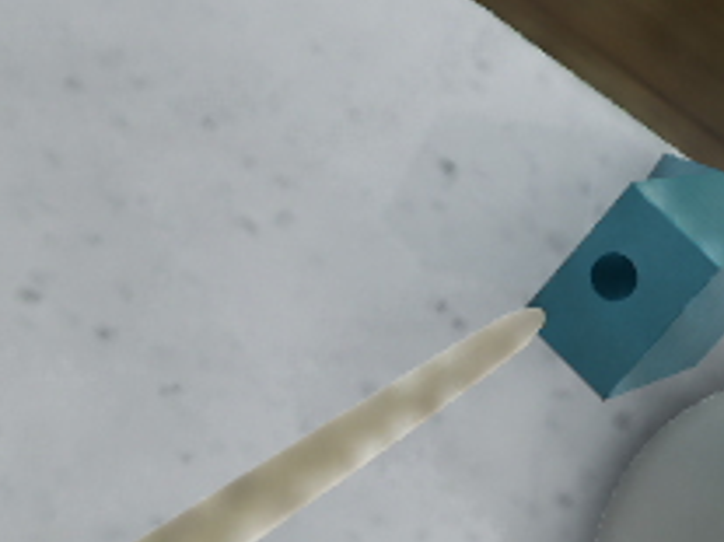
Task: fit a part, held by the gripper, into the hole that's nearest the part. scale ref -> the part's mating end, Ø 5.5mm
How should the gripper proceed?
Tilt the part's back end 5.0 deg toward the top of the picture and 8.7 deg to the far side, pivoting on its leading end. Move the part 3.0 mm toward the top of the picture. Then guide it straight in.

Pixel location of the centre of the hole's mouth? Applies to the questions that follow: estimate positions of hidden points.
(613, 277)

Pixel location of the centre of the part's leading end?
(537, 315)

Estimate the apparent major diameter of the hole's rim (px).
50

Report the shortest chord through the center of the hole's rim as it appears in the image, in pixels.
46

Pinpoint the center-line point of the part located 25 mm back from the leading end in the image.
(495, 343)

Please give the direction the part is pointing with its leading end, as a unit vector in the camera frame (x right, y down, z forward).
[0.27, -0.14, 0.95]

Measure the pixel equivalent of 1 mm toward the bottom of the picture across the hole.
6.2

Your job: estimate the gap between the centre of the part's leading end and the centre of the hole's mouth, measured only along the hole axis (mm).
33.9

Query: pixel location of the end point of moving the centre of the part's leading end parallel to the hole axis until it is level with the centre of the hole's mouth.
(618, 295)

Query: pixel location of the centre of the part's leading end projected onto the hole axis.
(531, 295)

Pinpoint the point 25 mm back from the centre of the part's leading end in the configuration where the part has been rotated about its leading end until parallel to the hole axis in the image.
(465, 333)
